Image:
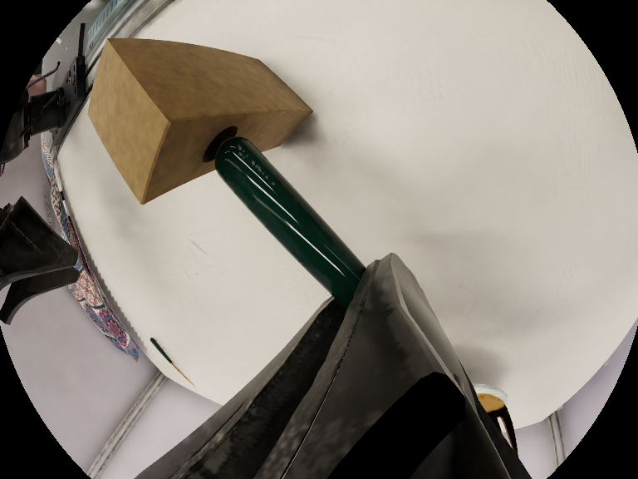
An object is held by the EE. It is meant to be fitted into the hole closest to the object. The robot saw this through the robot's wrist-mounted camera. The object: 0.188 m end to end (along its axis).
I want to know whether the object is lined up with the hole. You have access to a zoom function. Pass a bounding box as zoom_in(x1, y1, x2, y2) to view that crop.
zoom_in(140, 50, 340, 250)
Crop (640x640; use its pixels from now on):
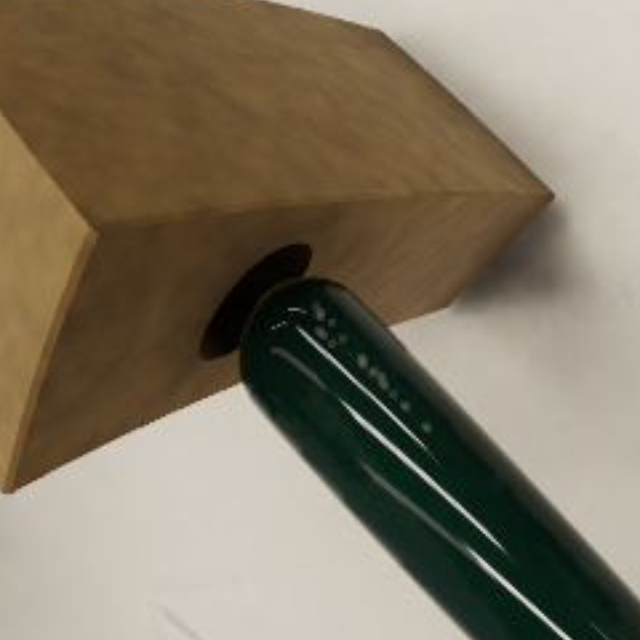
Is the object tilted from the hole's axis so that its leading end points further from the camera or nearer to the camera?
Further
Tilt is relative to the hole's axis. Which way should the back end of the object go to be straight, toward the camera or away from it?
Away from the camera, by 12.1°.
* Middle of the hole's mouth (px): (254, 303)
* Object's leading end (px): (266, 310)
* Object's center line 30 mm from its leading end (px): (473, 533)
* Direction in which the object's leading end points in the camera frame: [-0.68, -0.73, 0.01]
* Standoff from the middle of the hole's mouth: 2 mm
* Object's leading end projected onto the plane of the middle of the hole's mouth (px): (256, 298)
